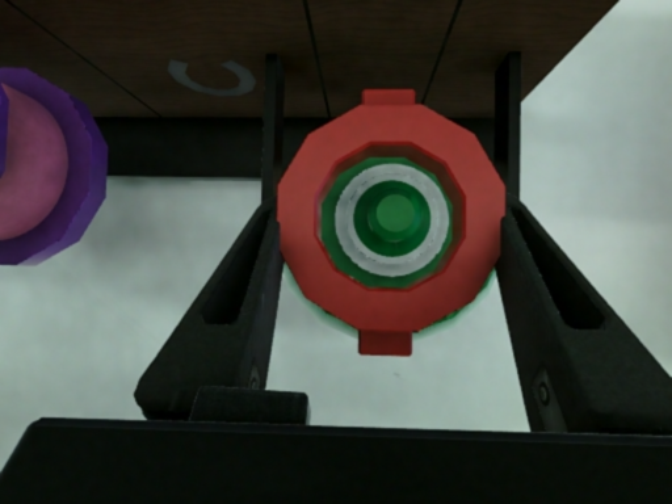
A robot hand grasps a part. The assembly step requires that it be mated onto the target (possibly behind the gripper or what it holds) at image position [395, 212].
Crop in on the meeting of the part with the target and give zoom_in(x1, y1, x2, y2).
zoom_in(220, 10, 570, 360)
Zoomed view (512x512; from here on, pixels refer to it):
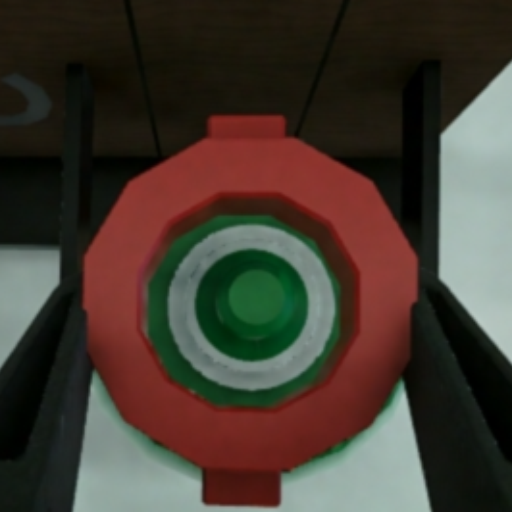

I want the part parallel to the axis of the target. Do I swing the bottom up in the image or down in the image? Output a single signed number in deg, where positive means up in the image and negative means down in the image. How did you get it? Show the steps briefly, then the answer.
Bottom at (242, 310)
10 mm back along its center line: (245, 303)
If it were straight, that would be at (245, 304)
The difference has a component of 0.4 px up in the image
At about 5.18 px/mm, that's 0.4 / 5.18 = 0.1 mm
Its top leans asin(0.1 / 10) = 1° that way, so its bottom points down in the image
=> +1

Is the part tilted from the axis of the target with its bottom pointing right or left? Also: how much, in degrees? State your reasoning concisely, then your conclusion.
Bottom at (242, 310)
10 mm back along its center line: (245, 303)
If it were straight, that would be at (245, 304)
The difference has a component of 0.3 px right
At about 5.23 px/mm, that's 0.3 / 5.23 = 0.1 mm
Its top leans asin(0.1 / 10) = 1° that way, so its bottom points left
=> Left, 1 degree

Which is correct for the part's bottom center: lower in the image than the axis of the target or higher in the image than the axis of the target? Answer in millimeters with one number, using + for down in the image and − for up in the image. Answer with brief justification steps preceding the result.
Bottom at (242, 310), target at (256, 296)
Gap along the axis ≈ 27.0 mm
Pushed straight on, it lands at (236, 322)
Its miss has a component of 25.2 px down in the image
Scale that way ≈ 3.92 px/mm
Offset = 25.2 / 3.92 = 6.4 mm
=> +6.4
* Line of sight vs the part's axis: 8 degrees
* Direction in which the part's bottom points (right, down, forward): [0.06, 0.05, 1.00]
